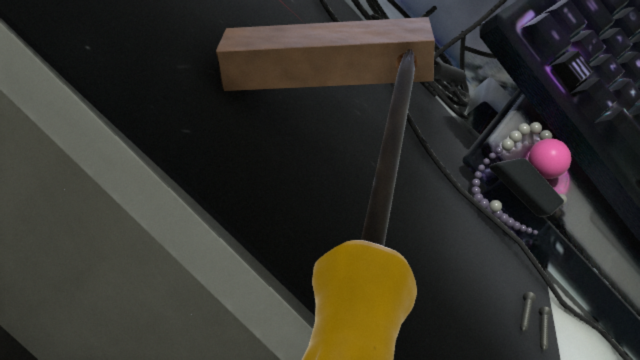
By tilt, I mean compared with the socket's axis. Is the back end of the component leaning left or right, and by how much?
Left, 10°

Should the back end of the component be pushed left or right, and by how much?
Right, 10°

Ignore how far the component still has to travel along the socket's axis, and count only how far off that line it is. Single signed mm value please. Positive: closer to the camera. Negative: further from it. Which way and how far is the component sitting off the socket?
4.9

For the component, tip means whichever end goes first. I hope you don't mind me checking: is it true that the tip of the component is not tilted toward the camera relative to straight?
No

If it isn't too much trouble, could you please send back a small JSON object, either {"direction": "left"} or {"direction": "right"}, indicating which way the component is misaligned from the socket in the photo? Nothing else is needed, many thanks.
{"direction": "right"}

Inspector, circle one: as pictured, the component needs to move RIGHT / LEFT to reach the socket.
Left
